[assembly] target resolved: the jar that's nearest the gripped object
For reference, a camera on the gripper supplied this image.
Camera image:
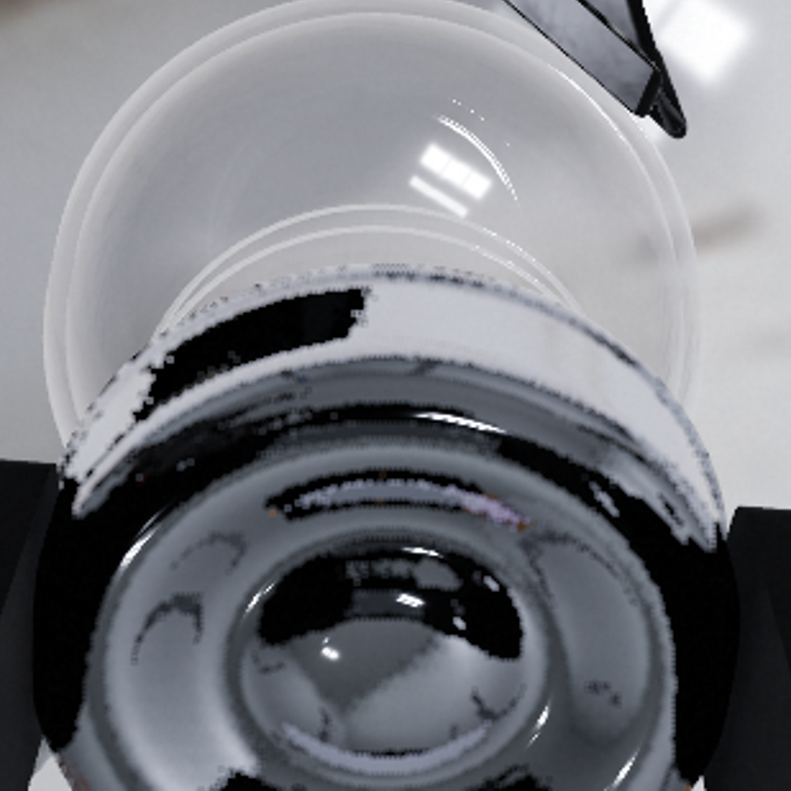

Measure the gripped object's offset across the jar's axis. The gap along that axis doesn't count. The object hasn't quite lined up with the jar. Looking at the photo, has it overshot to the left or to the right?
It has overshot to the right.
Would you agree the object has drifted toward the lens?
Yes
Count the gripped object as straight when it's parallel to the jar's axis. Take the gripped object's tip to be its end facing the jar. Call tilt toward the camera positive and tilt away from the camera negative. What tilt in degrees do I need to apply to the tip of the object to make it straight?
-7°
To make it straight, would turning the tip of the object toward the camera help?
No
